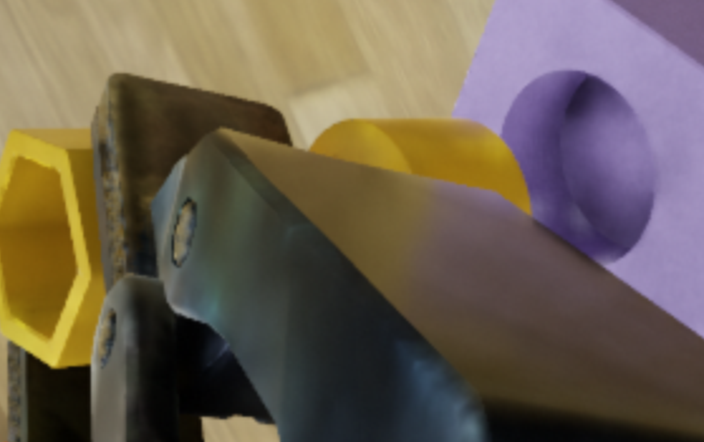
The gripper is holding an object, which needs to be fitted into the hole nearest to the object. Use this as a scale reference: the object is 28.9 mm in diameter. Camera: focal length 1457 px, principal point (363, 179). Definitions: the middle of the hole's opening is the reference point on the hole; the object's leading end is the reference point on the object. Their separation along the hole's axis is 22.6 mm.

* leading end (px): (462, 218)
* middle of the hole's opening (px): (573, 169)
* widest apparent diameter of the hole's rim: 202 px
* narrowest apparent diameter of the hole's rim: 153 px
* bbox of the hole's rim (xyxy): [499, 69, 655, 268]
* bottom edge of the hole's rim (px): (596, 268)
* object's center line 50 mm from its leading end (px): (154, 239)
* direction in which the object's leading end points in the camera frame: [0.79, -0.03, 0.62]
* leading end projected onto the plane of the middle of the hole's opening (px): (566, 193)
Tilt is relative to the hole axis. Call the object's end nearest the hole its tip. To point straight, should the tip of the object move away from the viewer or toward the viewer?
away
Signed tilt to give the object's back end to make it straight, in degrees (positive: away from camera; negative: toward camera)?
-2°
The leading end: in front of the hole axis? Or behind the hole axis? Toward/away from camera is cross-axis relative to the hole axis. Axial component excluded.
behind
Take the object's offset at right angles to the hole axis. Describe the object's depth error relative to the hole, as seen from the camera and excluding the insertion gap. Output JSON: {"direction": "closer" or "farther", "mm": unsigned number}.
{"direction": "farther", "mm": 2}
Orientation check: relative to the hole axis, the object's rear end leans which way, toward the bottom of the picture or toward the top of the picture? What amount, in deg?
up, 7°
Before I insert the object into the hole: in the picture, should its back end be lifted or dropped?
Dropped
